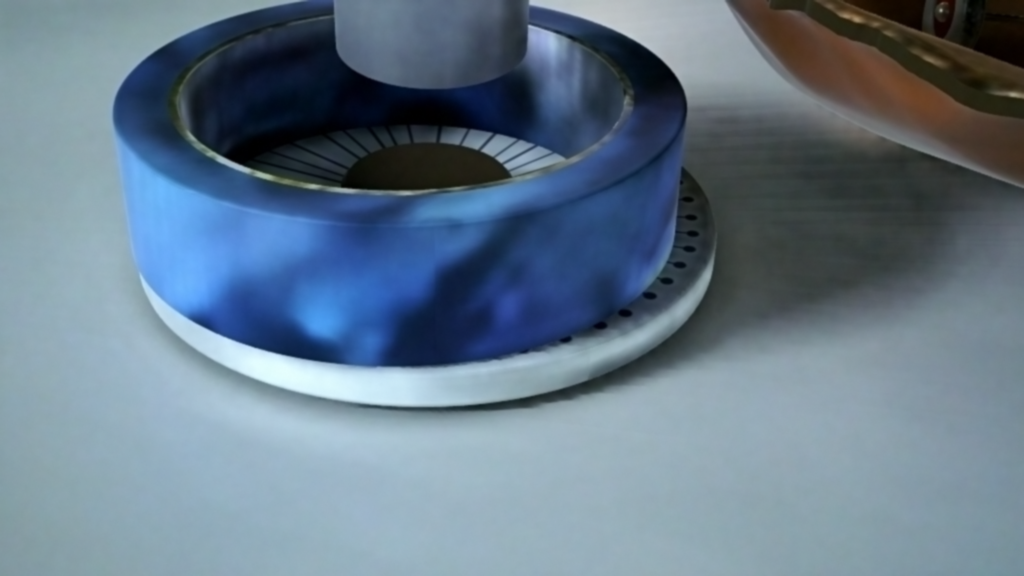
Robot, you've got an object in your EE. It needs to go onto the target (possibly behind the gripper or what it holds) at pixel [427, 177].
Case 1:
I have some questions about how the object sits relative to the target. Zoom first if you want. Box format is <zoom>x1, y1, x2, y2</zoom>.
<zoom>220, 0, 620, 400</zoom>
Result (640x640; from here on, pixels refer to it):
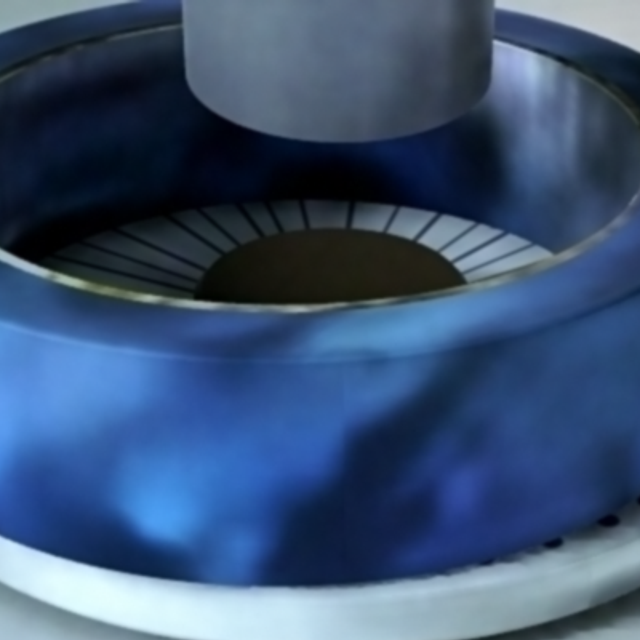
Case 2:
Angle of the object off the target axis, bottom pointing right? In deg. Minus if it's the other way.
0
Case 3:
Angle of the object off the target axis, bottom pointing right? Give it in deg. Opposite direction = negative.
0
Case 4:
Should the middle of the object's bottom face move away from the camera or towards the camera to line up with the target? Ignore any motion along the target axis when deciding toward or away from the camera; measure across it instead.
towards
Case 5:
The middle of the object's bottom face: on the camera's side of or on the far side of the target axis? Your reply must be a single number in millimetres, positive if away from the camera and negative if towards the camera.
4.1
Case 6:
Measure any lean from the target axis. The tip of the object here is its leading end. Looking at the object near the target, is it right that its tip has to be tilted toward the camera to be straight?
Yes
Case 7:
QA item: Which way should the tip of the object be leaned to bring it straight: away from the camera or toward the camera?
The tip should be leaned 5° toward the camera.
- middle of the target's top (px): (332,284)
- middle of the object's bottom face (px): (339,68)
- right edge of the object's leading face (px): (491,69)
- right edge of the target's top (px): (471,283)
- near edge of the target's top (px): (332,351)
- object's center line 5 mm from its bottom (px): (339,23)
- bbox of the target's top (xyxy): [191, 223, 471, 351]
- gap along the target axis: 22.7 mm
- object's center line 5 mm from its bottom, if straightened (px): (338,22)
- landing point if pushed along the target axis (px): (341,266)
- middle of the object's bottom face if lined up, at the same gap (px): (330,83)
